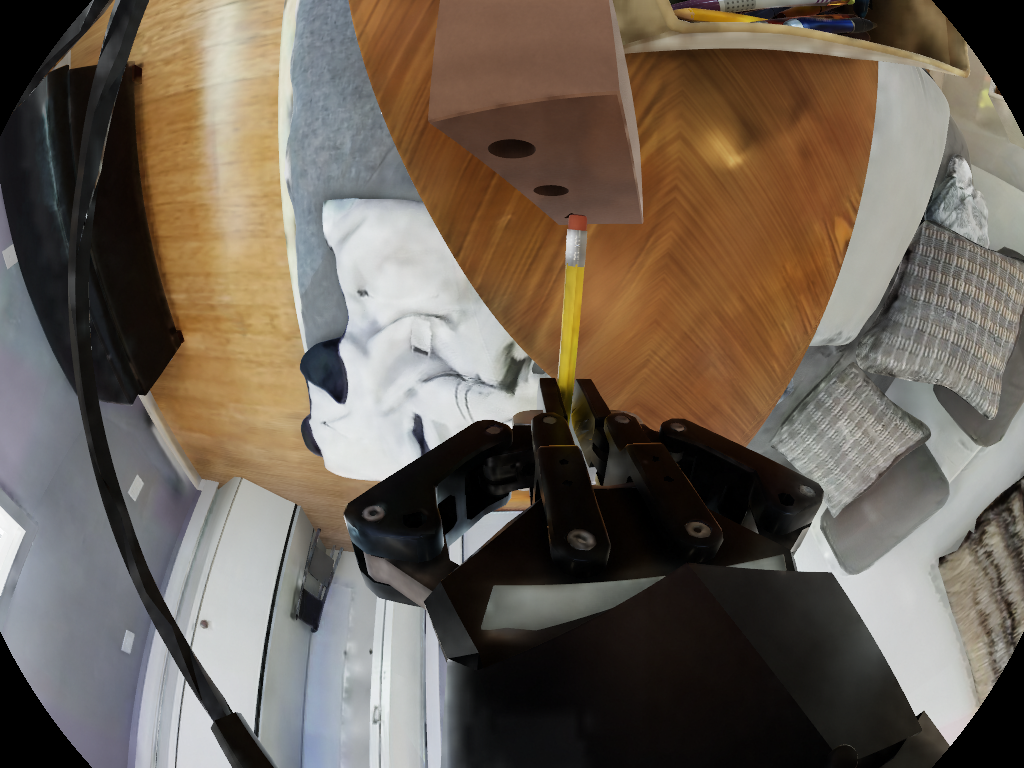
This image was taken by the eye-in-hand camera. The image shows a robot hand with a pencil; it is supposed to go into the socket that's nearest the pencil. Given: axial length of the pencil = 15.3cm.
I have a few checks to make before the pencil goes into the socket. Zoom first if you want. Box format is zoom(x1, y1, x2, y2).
zoom(510, 160, 650, 300)
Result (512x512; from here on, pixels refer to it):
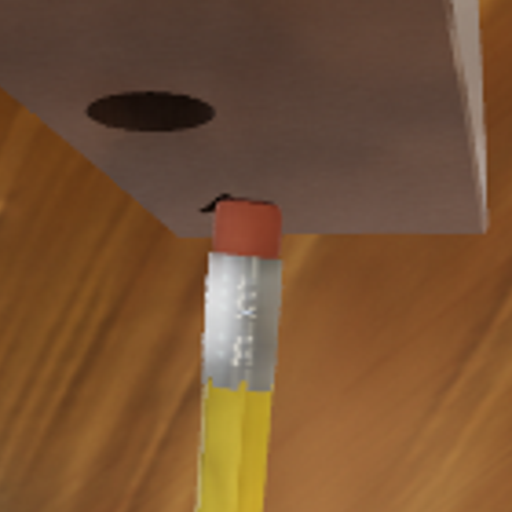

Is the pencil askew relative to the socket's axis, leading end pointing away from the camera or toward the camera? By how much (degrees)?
Toward, 17 degrees

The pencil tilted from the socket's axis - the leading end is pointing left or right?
Right

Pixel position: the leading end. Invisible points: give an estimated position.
(249, 198)

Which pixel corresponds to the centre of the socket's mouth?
(150, 112)

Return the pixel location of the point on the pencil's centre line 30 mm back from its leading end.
(229, 490)

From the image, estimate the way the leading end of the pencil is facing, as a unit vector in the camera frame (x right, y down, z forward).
[0.02, -0.88, -0.47]

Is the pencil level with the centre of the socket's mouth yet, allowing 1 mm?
No

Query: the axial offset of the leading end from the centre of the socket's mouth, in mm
8.9 mm

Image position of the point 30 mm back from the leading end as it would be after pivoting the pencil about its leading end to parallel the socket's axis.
(249, 501)

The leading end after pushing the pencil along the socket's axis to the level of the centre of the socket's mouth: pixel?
(248, 113)
